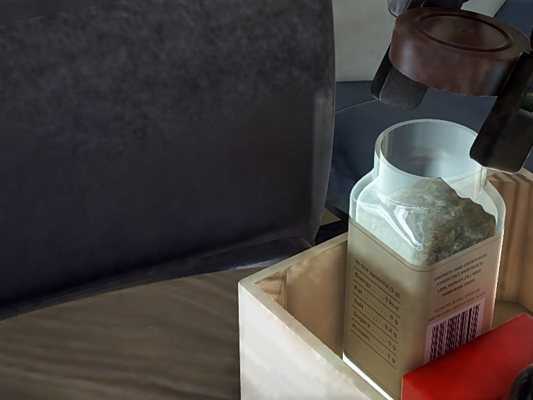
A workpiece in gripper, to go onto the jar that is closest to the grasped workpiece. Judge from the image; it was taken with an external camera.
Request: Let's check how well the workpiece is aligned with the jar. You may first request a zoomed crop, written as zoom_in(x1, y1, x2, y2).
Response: zoom_in(243, 0, 533, 290)
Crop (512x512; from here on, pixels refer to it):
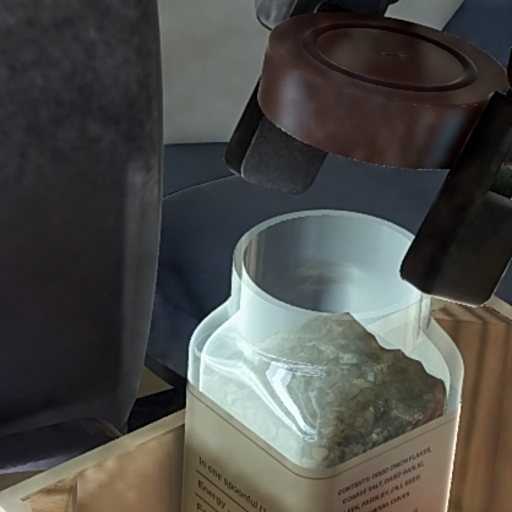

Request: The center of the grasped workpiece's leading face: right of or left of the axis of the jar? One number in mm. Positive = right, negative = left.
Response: 5.3

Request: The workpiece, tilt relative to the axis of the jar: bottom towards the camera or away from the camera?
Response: towards

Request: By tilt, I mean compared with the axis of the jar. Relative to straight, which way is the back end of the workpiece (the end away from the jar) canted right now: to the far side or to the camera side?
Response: Far side

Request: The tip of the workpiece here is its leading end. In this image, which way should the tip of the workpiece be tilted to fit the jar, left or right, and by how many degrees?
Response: Right, 7 degrees

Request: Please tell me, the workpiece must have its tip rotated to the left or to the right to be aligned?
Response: To the right.

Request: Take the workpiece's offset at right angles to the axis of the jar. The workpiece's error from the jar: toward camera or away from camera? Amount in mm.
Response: Away from camera, 1.9 mm.

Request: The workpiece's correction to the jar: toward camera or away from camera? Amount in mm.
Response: Toward camera, 1.9 mm.
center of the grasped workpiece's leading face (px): (375, 118)
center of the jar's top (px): (334, 262)
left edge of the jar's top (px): (232, 254)
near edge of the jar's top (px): (328, 319)
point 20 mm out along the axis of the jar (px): (341, 172)
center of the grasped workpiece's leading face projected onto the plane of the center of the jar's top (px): (362, 259)
